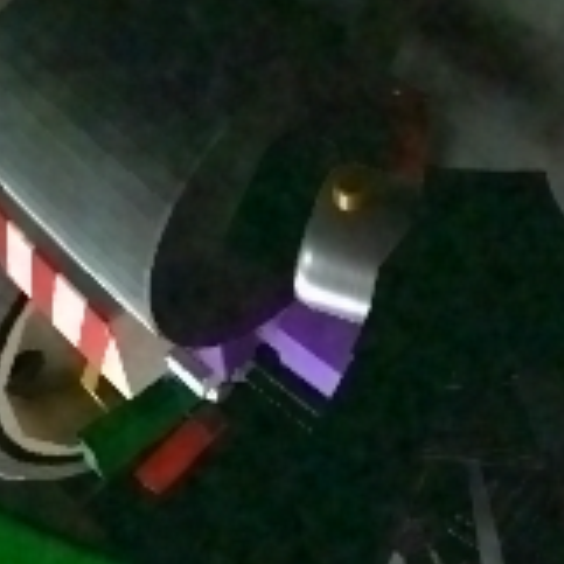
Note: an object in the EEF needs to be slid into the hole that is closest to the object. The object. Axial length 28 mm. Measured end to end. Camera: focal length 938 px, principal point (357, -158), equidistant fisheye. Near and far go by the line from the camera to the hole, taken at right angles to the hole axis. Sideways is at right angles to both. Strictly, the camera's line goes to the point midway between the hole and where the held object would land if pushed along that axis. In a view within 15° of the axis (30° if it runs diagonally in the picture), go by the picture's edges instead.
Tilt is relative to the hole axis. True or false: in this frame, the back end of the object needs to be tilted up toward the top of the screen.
False

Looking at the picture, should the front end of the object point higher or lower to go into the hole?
higher

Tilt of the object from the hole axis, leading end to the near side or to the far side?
Near side
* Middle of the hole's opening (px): (285, 209)
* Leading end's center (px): (319, 231)
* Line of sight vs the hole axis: 63°
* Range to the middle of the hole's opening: 12.4 cm
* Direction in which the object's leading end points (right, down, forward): [-0.95, -0.20, 0.25]
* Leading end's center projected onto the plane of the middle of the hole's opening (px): (286, 207)
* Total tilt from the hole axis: 22°
